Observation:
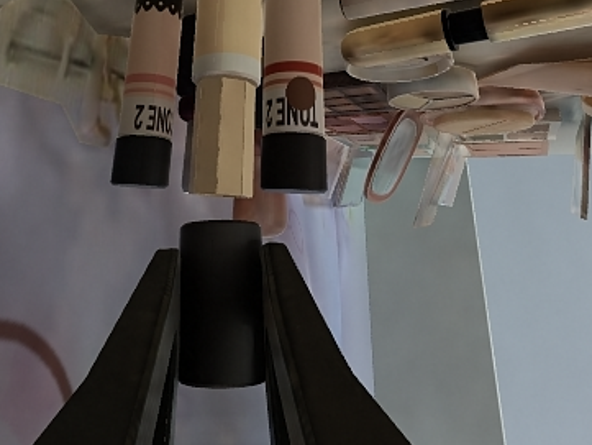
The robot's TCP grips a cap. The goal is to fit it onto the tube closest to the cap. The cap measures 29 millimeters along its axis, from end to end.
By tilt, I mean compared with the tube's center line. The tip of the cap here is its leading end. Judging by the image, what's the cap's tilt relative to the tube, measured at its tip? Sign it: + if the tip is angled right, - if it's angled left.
-4°

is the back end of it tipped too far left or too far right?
right

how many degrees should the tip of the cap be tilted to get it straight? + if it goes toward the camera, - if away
+7°

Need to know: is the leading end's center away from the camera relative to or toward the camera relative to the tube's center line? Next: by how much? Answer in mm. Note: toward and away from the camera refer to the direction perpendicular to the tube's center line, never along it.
Unclear from this view: probably between 18 mm toward and 12 mm away. I'd look again from closer, or from another side.

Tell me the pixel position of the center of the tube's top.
(220, 195)

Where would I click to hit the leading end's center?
(220, 224)

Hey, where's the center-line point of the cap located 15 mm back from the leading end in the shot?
(221, 299)

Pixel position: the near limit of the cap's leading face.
(220, 219)

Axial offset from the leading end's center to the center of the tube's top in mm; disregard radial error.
6 mm

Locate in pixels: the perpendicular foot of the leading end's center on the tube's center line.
(219, 225)

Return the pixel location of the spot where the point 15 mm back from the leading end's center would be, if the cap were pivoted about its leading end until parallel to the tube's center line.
(217, 298)

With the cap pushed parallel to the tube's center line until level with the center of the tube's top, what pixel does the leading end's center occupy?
(221, 197)
